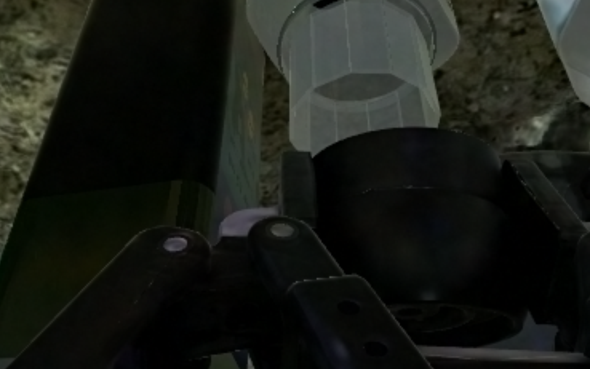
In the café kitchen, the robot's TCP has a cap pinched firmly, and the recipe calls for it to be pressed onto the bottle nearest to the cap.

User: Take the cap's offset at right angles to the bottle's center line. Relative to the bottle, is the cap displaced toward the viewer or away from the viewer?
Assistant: Toward the viewer

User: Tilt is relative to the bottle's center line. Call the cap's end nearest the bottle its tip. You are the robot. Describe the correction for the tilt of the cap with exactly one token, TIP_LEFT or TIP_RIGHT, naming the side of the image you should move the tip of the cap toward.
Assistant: TIP_LEFT

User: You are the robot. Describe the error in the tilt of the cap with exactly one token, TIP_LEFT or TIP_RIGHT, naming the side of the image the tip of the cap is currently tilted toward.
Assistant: TIP_RIGHT

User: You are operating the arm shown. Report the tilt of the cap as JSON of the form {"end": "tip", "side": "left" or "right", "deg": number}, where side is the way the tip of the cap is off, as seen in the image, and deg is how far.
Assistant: {"end": "tip", "side": "right", "deg": 3}

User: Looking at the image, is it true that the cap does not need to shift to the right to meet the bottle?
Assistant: Yes

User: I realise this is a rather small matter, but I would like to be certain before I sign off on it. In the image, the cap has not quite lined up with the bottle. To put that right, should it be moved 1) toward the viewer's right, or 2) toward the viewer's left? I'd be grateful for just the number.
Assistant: 2

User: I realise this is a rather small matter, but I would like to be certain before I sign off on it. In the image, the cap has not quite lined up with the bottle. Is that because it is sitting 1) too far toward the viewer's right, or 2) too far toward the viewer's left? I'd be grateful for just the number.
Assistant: 1

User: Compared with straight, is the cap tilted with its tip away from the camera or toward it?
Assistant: It's tilted with its tip toward the camera.
